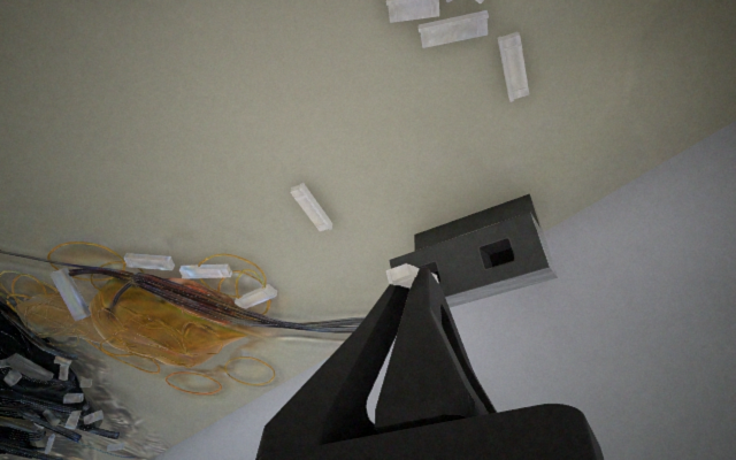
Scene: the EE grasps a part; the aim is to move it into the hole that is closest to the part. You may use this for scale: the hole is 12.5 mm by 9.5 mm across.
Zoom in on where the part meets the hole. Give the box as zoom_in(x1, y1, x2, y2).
zoom_in(380, 210, 510, 340)
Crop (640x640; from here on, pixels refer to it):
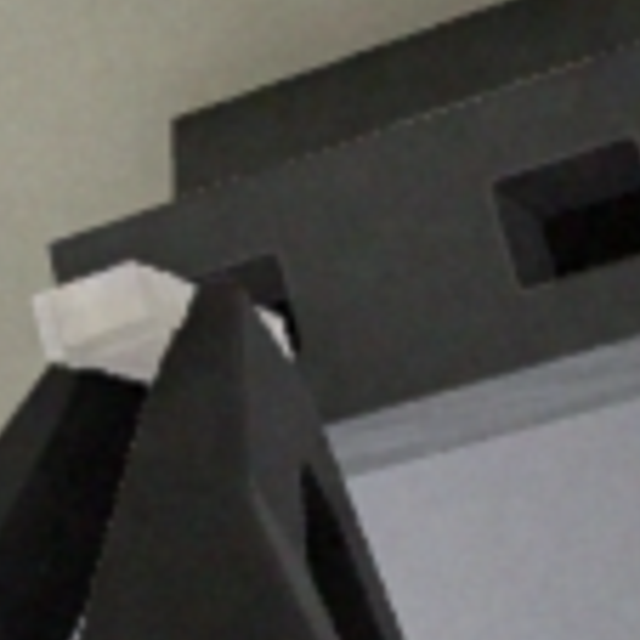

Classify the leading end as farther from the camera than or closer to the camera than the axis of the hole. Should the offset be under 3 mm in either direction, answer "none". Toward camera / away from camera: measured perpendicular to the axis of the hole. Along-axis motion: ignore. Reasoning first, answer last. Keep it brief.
Leading end at (245, 359), hole at (224, 323)
Gap along the axis ≈ 16.4 mm
Pushed straight in, it lands at (311, 381)
Its miss has a component of 101.4 px closer to the camera
Scale that way ≈ 11.0 px/mm
Offset = 101.4 / 11.0 = 9.2 mm
So: closer

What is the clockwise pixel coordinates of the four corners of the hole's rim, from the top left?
(147, 292), (276, 250), (304, 355), (172, 395)

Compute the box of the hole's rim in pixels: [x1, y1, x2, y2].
[147, 250, 304, 395]

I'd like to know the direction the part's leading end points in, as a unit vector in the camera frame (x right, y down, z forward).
[0.46, 0.21, 0.87]

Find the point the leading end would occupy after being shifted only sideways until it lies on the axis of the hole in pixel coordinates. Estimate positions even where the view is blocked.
(153, 297)

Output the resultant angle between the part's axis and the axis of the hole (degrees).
0 deg
